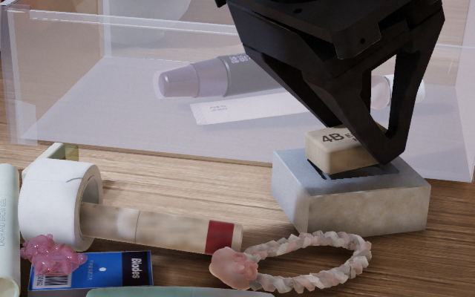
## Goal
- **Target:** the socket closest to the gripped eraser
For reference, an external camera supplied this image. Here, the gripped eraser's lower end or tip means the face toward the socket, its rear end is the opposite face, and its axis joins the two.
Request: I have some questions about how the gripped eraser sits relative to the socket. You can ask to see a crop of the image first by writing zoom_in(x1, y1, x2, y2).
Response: zoom_in(250, 70, 430, 250)
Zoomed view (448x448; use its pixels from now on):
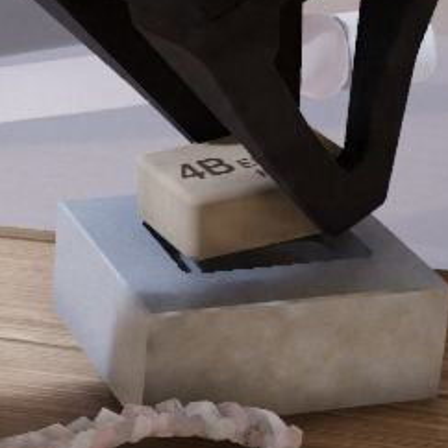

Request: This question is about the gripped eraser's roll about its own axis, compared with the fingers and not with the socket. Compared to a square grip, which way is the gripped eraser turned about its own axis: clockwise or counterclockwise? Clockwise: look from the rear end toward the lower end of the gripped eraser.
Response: Clockwise

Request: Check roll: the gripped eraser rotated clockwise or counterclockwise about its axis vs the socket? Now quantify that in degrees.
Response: Counterclockwise, 6°

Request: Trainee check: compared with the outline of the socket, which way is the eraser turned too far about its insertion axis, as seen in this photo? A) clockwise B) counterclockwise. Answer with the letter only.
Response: B

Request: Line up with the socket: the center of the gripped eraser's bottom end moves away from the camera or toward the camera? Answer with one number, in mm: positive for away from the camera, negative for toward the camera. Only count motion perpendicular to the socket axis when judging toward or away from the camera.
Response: -2

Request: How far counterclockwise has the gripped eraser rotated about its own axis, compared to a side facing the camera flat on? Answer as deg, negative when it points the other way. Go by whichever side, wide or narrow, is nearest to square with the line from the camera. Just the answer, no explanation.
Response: +29

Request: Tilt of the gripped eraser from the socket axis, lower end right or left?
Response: Right

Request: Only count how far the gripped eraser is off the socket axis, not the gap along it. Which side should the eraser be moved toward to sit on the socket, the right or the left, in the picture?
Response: right

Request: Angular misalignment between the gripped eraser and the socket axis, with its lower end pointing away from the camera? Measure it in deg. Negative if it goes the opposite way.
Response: +2

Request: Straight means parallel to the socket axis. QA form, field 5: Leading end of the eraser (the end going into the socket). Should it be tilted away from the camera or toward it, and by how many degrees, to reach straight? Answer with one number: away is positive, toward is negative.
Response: -2°
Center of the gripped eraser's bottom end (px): [248, 220]
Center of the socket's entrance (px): [256, 237]
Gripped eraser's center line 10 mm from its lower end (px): [249, 174]
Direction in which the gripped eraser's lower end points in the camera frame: [0.04, 0.90, 0.42]
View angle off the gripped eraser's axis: 64°
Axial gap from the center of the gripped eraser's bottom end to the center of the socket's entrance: 3 mm
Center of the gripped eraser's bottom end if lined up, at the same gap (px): [257, 225]
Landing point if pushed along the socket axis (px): [247, 232]
